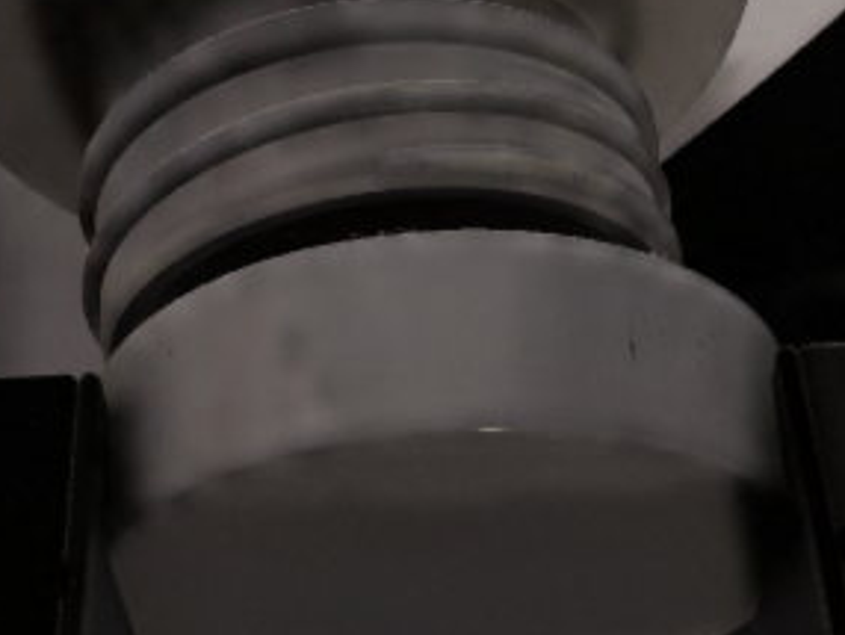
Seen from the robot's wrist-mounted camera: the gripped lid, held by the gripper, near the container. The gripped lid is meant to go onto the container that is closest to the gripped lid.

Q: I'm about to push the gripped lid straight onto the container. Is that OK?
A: No. Swing the gripped lid's tail end 5 degrees right, pivoting on its leading end. Move the gripped lid 2 mm left and 2 mm away from the camera. Then push it straight on.
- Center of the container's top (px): [394, 341]
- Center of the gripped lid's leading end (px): [442, 408]
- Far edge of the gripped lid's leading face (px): [459, 543]
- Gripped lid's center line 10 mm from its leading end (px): [451, 567]
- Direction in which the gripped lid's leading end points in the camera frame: [-0.07, -0.86, 0.51]
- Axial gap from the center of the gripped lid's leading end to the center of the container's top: 6 mm
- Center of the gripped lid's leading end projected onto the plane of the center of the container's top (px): [429, 317]
